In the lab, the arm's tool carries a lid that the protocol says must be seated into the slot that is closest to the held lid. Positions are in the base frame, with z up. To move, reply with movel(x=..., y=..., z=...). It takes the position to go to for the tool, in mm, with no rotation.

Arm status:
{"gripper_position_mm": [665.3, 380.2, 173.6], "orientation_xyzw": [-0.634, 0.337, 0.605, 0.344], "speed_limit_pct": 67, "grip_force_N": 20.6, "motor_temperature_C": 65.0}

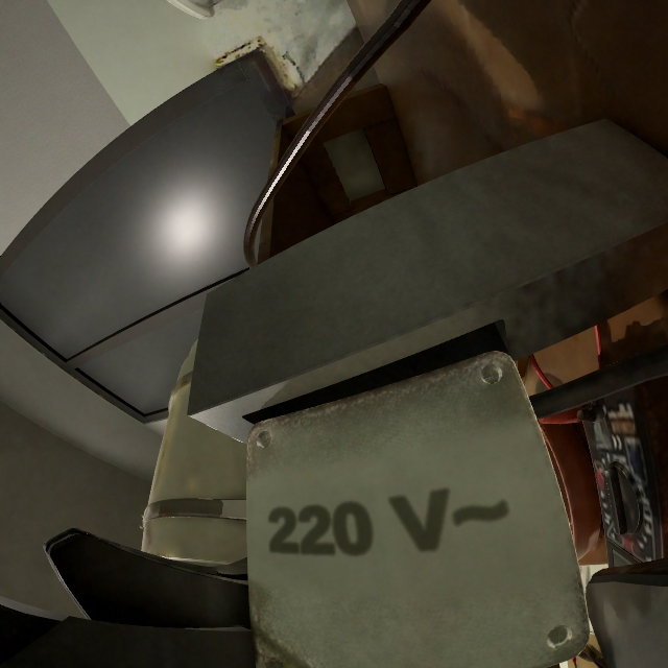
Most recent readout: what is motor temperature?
65.0 C
